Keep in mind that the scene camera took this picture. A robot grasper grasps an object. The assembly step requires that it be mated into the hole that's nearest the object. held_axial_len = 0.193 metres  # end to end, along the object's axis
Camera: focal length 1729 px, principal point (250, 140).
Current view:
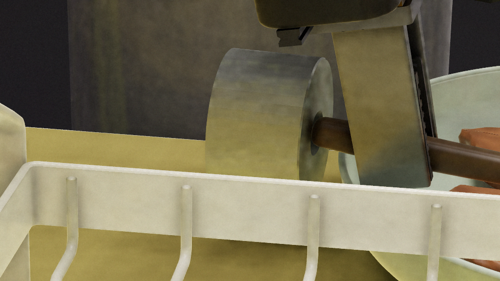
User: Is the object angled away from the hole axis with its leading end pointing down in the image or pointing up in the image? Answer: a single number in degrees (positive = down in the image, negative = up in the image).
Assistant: -4

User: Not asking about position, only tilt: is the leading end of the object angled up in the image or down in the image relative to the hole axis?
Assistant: Up

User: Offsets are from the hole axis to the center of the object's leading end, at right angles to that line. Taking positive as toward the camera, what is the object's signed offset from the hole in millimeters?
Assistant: +10 mm

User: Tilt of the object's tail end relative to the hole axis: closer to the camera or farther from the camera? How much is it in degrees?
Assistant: 3 degrees farther

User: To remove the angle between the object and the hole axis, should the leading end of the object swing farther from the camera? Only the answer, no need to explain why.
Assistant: Yes
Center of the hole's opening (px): (316, 133)
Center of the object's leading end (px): (313, 130)
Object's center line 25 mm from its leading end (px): (384, 143)
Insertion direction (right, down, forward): [-0.96, -0.11, 0.24]
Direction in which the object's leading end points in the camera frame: [-0.96, -0.19, 0.19]
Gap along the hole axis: 1 mm
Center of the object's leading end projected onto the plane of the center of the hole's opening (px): (311, 129)
